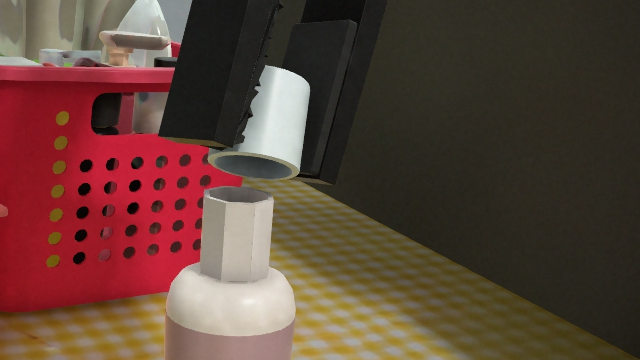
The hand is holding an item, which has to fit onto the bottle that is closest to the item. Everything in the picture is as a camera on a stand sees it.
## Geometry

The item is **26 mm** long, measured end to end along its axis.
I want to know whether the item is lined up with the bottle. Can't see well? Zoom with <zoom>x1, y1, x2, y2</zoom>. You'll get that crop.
<zoom>180, 30, 370, 220</zoom>
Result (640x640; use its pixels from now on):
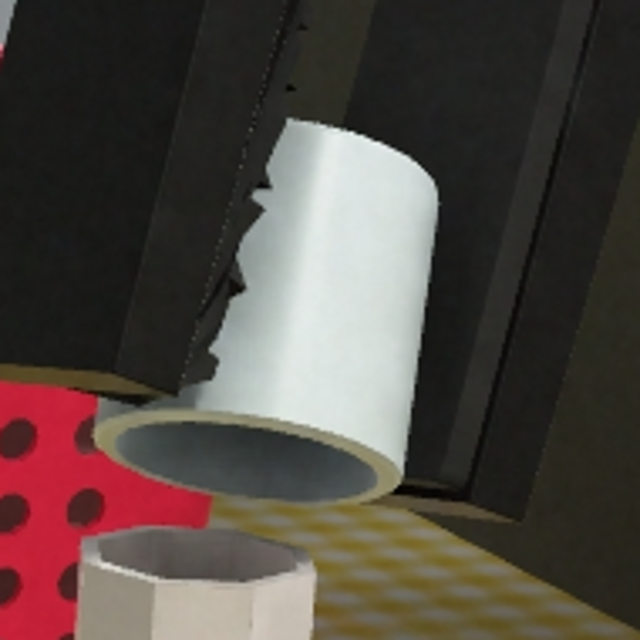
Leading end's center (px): (246, 462)
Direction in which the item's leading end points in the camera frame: [-0.12, 0.96, -0.26]

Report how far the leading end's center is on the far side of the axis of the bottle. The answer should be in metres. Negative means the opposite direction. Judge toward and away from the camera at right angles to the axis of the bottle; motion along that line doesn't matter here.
-0.0011

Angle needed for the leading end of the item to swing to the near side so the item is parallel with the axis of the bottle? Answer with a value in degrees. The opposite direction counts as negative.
-28

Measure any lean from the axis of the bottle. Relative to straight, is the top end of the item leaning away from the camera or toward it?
It leans 28 degrees away from the camera.

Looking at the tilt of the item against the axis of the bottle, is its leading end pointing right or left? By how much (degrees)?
4 degrees left

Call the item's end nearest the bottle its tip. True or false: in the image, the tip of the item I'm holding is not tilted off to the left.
False
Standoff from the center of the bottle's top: 0.0084 m
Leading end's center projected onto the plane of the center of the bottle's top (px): (239, 561)
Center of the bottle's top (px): (197, 555)

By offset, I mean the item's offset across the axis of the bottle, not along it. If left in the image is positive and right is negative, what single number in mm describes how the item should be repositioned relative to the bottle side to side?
+3.5 mm

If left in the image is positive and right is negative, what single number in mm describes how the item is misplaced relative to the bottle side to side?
-3.5 mm
